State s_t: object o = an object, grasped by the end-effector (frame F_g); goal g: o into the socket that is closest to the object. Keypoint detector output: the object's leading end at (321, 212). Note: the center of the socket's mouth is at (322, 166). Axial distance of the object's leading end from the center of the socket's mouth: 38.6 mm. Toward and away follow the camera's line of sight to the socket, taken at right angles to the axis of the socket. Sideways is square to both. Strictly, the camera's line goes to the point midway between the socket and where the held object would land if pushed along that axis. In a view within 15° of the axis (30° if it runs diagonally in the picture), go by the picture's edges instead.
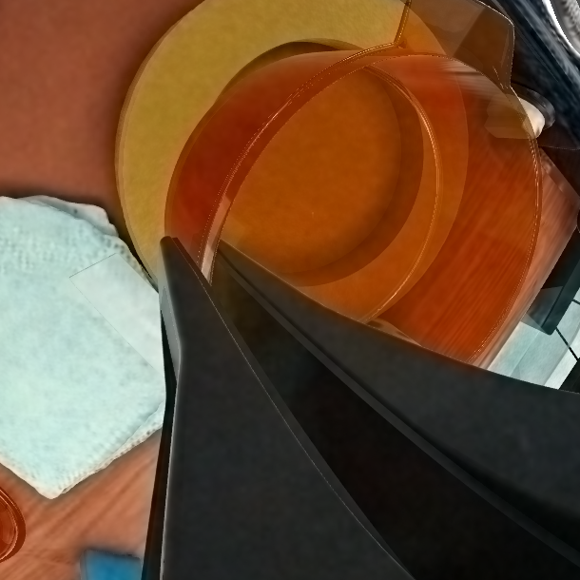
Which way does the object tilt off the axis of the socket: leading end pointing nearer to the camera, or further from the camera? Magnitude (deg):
nearer, 5 deg
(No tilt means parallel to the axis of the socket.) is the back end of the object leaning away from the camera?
yes
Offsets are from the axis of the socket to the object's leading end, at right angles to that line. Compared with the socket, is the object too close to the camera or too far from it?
Too close
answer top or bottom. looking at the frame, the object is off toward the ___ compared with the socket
bottom
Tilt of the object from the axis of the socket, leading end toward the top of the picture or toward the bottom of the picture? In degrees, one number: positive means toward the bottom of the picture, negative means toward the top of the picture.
-2
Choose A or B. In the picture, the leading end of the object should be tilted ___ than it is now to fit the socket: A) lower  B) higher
A
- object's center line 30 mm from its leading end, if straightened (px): (383, 244)
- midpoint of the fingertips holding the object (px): (180, 245)
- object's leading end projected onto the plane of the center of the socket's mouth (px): (269, 185)
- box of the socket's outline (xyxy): [196, 38, 423, 286]
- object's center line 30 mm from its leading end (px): (389, 251)
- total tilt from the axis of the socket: 5 deg
